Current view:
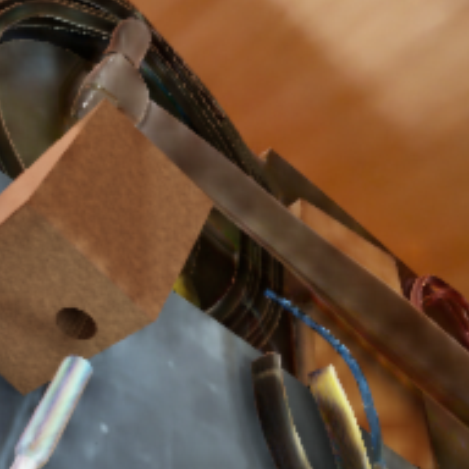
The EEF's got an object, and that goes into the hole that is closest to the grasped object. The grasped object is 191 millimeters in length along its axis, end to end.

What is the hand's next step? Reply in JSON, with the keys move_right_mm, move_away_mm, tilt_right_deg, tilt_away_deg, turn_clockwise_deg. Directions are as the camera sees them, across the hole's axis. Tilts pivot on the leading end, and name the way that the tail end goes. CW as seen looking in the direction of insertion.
{"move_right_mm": -6.2, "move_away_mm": -6.4, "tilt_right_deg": 0, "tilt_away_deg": 0, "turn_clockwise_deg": 0}
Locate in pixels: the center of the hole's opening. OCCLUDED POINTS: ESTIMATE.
(75, 323)
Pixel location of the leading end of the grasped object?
(78, 365)
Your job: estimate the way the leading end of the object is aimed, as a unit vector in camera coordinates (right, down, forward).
[0.44, -0.58, 0.68]
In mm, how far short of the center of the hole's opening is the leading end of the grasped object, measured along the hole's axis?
7.1 mm
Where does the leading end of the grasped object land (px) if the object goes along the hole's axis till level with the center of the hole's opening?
(88, 347)
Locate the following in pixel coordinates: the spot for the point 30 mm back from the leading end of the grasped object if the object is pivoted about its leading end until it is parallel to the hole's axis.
(32, 448)
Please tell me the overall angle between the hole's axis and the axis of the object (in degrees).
0°
